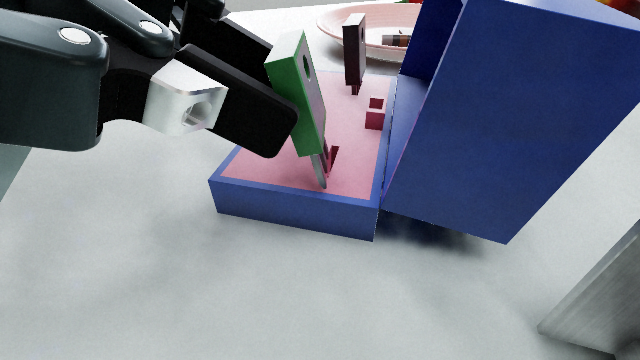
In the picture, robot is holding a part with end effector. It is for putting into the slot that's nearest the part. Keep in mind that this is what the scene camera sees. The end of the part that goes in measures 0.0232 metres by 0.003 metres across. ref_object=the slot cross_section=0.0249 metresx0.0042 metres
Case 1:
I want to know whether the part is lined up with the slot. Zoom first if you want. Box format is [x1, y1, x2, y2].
[140, 0, 420, 280]
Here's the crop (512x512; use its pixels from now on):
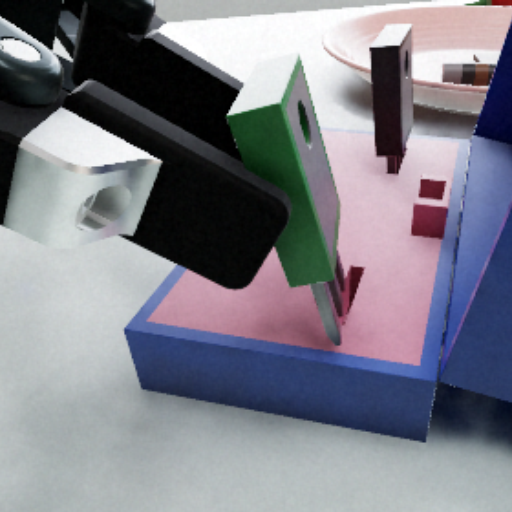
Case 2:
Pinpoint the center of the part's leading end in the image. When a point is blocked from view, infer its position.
[340, 316]
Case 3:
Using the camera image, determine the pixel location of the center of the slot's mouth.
[347, 293]
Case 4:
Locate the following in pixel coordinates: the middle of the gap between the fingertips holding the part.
[283, 204]
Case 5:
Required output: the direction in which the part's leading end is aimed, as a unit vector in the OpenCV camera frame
[0.25, 0.75, 0.61]
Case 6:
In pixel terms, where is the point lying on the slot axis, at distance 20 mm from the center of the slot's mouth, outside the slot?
[349, 222]
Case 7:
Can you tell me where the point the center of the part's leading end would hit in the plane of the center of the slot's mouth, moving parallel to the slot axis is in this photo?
[340, 320]
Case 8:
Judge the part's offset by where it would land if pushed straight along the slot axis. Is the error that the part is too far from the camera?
No
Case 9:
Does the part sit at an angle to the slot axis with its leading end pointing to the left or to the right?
right
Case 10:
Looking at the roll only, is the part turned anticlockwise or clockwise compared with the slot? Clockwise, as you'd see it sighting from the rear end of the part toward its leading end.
anticlockwise
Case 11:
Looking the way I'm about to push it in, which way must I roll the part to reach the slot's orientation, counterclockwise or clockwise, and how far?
Clockwise, 10°.
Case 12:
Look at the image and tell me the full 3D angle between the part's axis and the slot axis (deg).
15 deg
